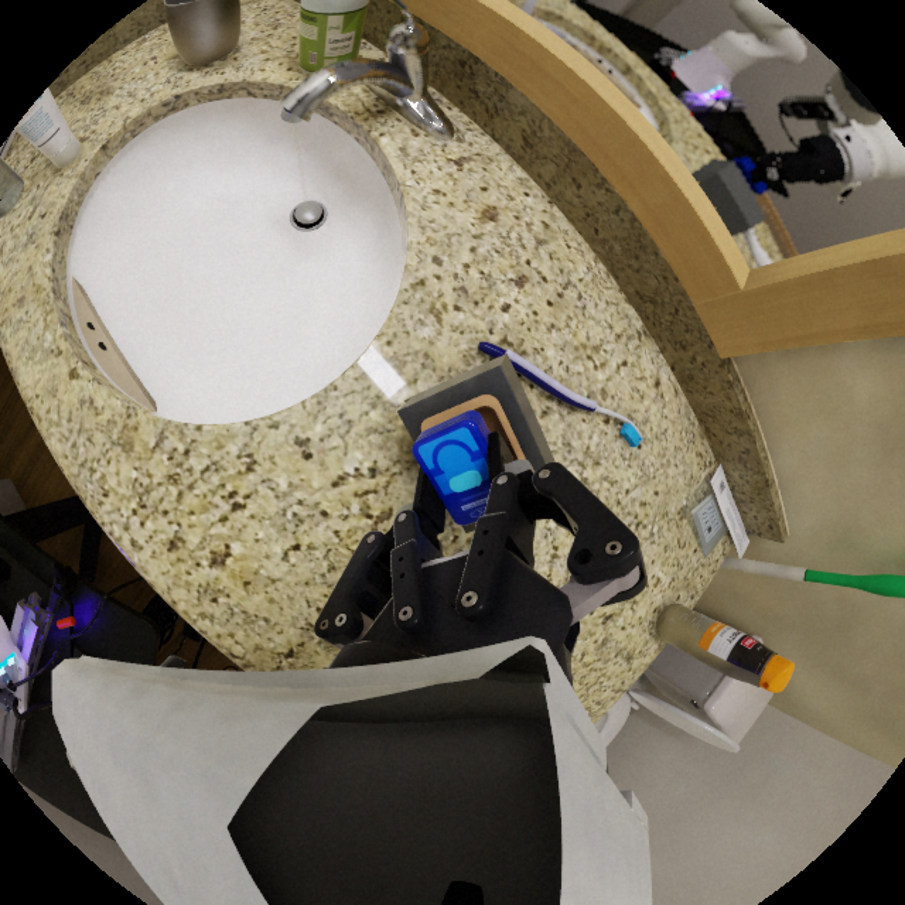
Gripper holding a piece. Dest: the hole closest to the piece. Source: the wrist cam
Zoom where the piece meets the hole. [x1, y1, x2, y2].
[380, 370, 580, 570]
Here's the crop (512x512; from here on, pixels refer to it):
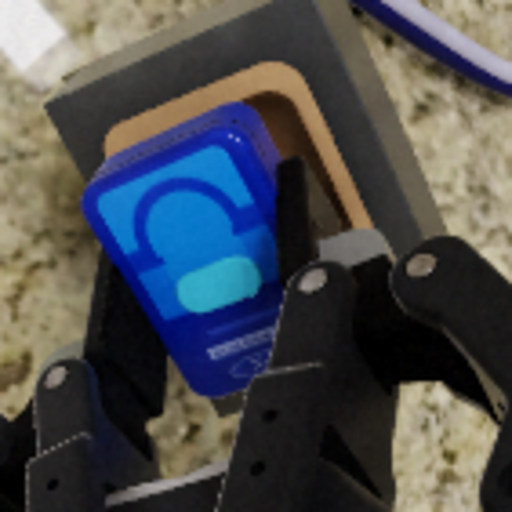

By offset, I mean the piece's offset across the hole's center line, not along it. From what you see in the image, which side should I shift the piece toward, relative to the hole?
The right

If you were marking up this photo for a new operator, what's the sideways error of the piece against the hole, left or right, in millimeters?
Left, 5.2 mm

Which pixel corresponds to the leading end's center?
(229, 236)

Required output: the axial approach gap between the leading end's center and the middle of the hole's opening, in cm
1.66

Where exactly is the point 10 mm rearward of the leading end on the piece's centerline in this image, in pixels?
(222, 257)

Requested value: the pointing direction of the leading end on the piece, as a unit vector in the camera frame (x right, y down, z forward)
[0.19, -0.43, 0.88]

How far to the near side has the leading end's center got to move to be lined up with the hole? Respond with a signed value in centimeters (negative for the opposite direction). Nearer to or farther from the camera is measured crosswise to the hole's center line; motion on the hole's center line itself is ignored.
-0.51

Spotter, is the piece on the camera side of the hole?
Yes

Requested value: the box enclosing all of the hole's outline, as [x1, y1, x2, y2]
[118, 81, 390, 356]

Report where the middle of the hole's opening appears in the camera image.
(256, 229)

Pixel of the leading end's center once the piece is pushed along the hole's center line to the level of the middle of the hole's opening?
(243, 203)

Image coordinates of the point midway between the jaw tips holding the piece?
(218, 225)

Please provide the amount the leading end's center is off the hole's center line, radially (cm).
0.73
